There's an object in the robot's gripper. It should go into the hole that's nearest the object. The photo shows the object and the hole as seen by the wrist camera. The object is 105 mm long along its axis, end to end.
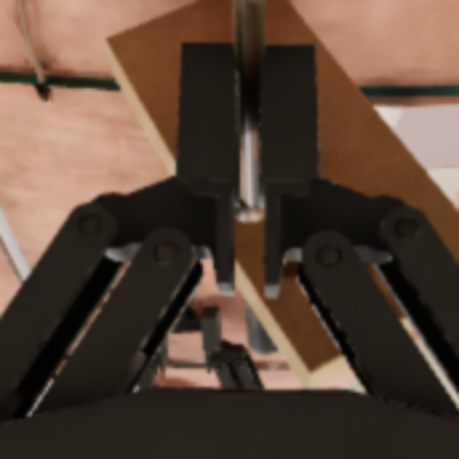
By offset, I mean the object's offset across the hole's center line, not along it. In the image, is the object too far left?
Yes
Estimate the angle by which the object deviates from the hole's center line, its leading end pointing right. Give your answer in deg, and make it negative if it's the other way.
0
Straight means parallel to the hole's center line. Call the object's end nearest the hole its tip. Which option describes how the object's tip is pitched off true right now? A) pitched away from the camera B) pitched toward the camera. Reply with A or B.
B
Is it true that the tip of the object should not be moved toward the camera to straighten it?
Yes
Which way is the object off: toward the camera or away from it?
Toward the camera, 3.0 mm.
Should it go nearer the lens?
No
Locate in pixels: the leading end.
[250, 203]
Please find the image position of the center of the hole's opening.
[290, 249]
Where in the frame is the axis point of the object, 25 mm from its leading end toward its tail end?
[247, 130]
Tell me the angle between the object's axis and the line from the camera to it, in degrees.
28
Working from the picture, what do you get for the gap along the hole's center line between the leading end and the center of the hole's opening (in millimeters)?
28.9
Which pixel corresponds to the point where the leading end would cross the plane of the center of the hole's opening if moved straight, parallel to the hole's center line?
[253, 262]
